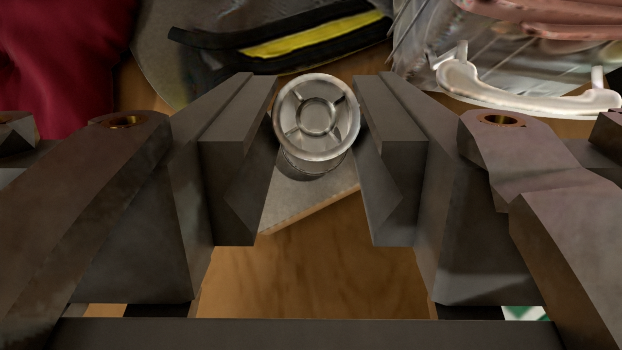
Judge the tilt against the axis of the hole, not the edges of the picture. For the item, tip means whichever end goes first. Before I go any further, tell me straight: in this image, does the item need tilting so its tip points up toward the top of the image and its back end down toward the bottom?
No
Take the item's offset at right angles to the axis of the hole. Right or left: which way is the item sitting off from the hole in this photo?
right
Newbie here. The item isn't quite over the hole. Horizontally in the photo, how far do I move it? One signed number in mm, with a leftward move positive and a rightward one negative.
+3.9 mm
